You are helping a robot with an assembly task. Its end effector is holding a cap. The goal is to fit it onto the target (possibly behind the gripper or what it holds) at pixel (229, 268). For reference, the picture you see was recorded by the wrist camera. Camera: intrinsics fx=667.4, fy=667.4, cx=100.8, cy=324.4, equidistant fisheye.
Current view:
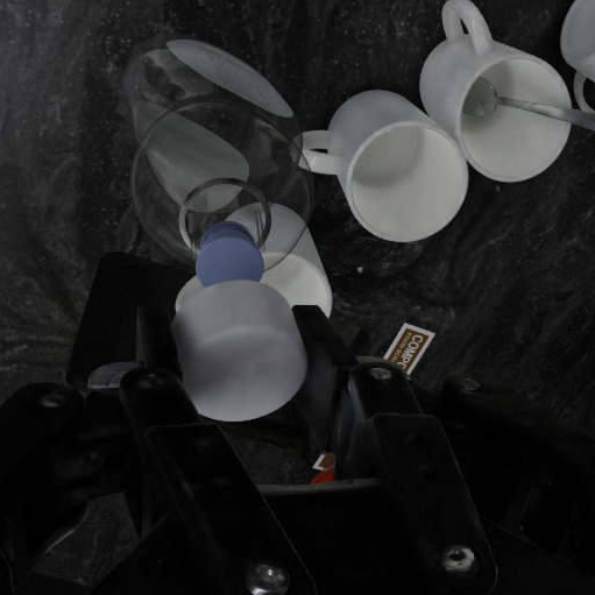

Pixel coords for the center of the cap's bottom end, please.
(232, 330)

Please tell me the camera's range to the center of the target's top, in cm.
20.1 cm

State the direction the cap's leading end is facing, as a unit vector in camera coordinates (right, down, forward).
[-0.02, -0.64, 0.77]

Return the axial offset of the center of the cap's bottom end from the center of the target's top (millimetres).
35.5

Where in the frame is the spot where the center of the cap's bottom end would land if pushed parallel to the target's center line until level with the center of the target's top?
(228, 263)

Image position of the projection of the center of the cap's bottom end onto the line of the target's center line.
(234, 336)

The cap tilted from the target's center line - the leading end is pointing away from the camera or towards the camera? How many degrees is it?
7° towards

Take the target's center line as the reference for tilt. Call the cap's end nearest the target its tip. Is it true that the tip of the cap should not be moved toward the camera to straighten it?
Yes

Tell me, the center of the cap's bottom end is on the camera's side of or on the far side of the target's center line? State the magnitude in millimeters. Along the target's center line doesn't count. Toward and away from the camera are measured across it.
1.8 mm to the camera's side

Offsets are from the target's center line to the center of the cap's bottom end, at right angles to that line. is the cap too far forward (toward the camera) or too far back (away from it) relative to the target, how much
too far forward, 1.8 mm

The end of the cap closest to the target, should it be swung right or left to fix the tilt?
It should be swung right.

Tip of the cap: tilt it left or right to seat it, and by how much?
Right by 8°
